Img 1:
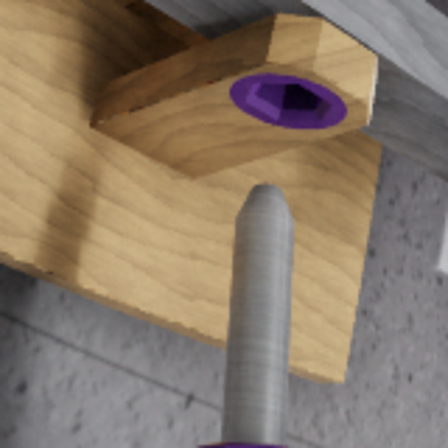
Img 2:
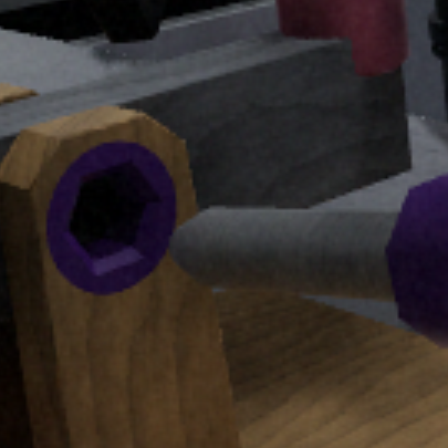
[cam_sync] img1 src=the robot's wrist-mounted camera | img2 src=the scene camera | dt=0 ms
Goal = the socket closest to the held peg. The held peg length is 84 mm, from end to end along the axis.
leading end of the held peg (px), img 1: x=266, y=188
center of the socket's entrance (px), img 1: x=288, y=101
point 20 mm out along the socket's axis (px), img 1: x=260, y=233
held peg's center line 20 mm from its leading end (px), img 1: x=259, y=328
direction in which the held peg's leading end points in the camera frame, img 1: [0.05, -0.82, 0.57]
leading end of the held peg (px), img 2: x=183, y=246
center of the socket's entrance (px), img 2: x=112, y=217
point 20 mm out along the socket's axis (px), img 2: x=223, y=252
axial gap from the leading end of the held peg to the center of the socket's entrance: 13.4 mm
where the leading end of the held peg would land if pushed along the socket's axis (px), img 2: x=111, y=222
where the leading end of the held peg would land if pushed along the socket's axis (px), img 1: x=284, y=101
